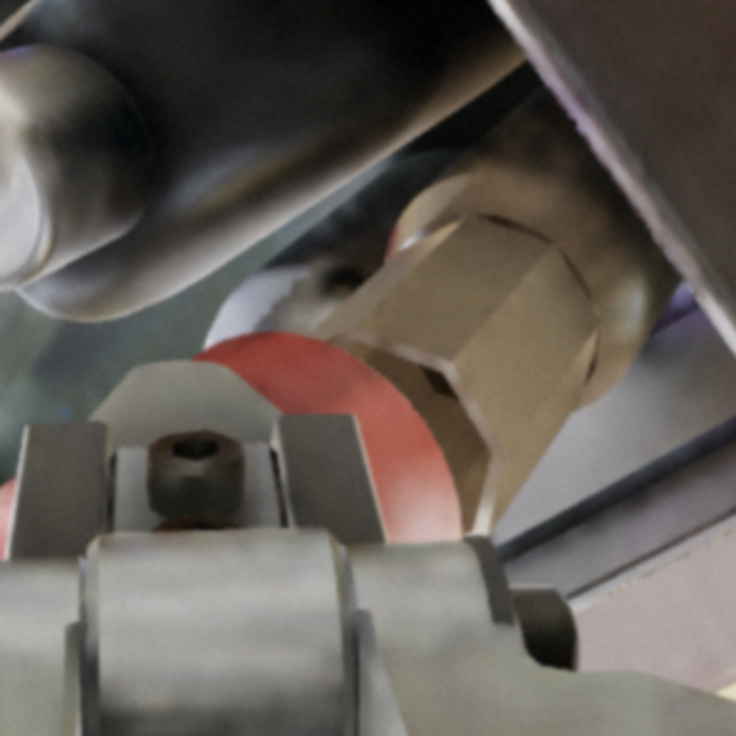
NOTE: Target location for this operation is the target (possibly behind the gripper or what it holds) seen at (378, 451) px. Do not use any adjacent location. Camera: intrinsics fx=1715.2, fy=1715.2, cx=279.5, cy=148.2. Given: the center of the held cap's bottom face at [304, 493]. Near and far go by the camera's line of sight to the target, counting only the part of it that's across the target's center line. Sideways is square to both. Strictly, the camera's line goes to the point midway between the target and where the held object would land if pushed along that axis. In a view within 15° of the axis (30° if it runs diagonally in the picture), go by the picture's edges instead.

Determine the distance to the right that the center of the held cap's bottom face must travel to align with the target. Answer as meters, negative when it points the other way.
0.0026
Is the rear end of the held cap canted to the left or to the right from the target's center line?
Left
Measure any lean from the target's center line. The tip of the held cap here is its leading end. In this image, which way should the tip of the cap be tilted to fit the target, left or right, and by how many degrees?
Left, 5 degrees
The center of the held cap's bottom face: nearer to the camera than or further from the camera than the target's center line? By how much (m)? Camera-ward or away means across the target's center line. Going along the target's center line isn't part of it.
Nearer, 0.0030 m
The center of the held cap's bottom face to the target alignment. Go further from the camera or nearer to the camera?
Further
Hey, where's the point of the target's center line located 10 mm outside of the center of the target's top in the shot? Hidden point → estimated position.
[338, 498]
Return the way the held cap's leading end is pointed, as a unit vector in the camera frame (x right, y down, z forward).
[0.50, -0.23, 0.84]
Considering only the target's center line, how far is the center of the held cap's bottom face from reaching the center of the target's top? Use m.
0.0166 m
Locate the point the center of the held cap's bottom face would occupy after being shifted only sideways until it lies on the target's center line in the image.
[308, 533]
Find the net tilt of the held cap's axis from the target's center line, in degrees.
5°
